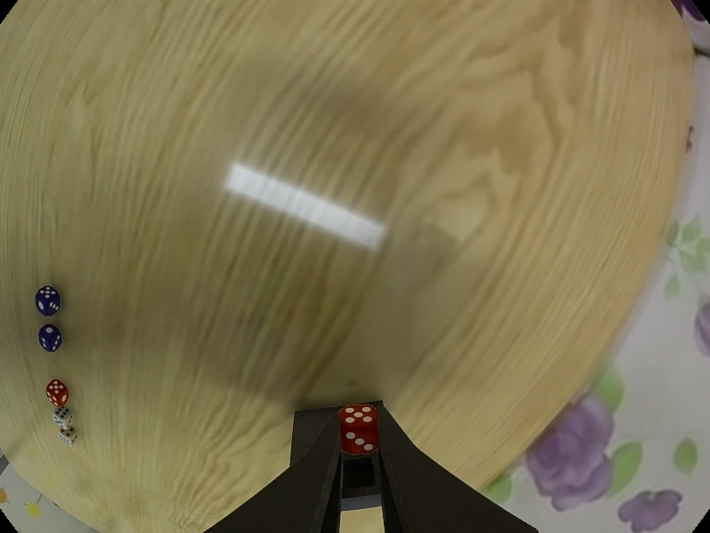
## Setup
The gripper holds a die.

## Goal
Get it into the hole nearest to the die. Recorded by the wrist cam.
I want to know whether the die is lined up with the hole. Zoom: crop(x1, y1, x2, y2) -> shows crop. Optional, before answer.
crop(290, 400, 410, 520)
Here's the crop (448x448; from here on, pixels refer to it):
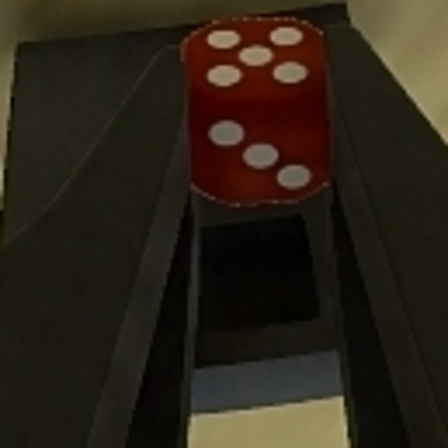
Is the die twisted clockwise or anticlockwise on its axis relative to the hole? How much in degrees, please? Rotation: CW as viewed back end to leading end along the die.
3° clockwise
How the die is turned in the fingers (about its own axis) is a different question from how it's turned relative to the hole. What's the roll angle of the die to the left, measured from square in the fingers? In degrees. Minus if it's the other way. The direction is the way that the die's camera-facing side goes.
-2
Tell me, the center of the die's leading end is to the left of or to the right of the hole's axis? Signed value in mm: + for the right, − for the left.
4.0
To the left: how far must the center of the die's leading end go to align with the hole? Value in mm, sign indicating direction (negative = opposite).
4.0
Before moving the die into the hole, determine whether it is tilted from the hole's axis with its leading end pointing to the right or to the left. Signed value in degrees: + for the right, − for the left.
-7
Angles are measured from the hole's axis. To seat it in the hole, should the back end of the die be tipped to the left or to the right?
left
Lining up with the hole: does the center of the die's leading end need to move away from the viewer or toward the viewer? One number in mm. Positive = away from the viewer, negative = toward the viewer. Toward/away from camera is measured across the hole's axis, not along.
-2.5
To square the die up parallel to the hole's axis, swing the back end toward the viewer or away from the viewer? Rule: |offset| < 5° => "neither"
toward
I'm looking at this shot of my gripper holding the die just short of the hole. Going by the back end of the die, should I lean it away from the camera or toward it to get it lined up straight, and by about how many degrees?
Toward the camera, 10°
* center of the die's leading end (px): [259, 161]
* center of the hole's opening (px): [245, 273]
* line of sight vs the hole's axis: 32°
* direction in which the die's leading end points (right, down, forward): [0.03, 0.99, 0.14]
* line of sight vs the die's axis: 48°
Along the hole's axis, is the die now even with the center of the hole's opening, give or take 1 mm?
no
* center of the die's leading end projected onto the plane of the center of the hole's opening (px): [277, 248]
